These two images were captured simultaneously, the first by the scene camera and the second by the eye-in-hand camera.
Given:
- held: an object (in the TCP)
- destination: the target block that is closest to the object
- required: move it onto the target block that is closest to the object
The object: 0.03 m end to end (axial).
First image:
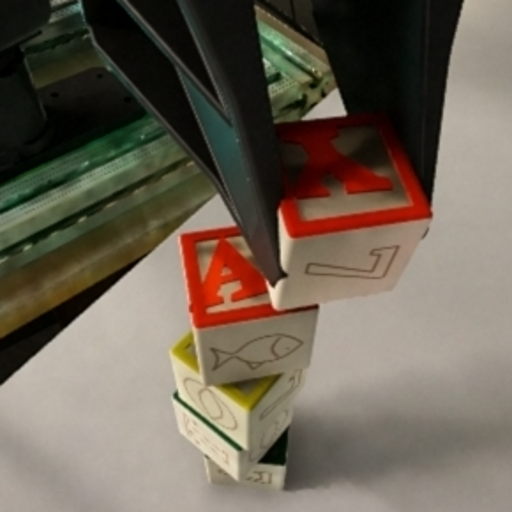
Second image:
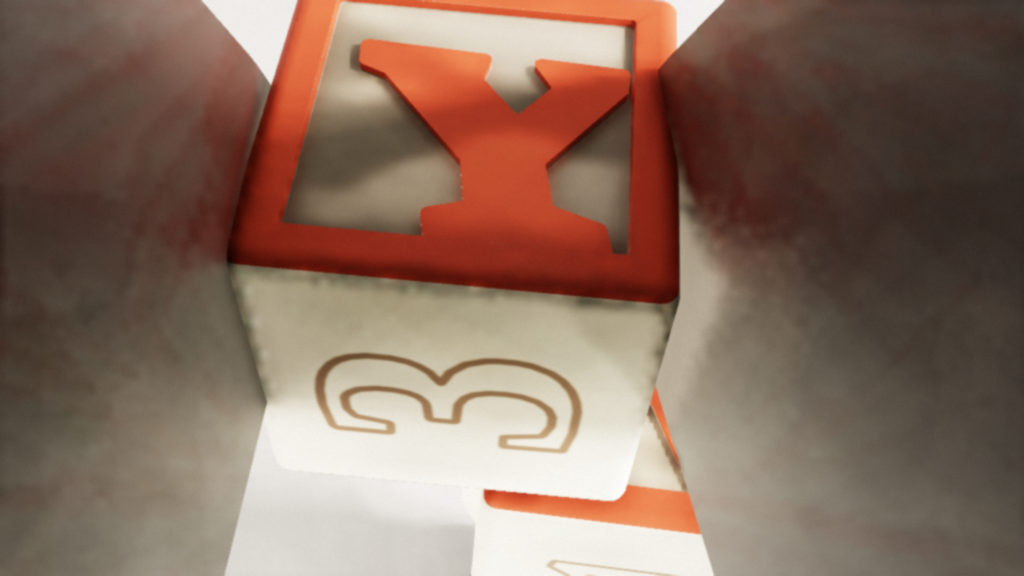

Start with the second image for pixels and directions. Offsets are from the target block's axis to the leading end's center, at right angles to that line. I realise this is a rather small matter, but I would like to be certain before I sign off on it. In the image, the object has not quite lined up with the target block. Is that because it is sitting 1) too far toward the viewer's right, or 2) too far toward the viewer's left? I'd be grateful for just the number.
2
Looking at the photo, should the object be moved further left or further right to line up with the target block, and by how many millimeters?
Further right, 18.2 mm
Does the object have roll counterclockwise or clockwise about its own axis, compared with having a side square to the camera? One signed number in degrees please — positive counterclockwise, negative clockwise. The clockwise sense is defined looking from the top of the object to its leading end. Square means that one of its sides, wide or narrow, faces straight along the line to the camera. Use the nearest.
-5
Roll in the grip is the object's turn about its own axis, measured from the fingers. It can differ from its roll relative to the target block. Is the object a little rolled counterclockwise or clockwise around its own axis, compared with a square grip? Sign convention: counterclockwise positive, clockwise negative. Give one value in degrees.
-7
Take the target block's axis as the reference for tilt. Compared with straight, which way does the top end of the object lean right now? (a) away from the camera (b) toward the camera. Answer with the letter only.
a
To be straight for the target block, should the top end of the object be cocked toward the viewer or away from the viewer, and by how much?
Toward the viewer, 7°
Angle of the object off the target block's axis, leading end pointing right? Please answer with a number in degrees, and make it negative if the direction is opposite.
2
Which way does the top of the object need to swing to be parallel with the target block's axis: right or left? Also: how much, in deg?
2 degrees right
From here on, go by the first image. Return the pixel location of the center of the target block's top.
(245, 267)
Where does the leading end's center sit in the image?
(318, 250)
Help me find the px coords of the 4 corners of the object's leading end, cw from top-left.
(246, 210), (357, 195), (395, 292), (273, 313)
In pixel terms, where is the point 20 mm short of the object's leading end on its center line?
(332, 199)
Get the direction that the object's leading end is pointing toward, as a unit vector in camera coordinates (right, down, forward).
[-0.08, 0.51, 0.86]
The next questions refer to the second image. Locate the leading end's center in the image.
(467, 344)
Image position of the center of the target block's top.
(659, 374)
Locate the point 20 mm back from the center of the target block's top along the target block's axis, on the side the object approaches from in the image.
(703, 270)
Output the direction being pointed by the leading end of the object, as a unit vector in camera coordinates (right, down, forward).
[-0.04, 0.59, 0.81]
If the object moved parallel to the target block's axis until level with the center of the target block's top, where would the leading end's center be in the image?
(466, 354)
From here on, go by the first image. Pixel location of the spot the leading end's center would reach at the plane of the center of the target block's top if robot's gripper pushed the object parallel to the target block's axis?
(317, 255)
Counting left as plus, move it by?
17.6 mm
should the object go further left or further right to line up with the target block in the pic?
further left
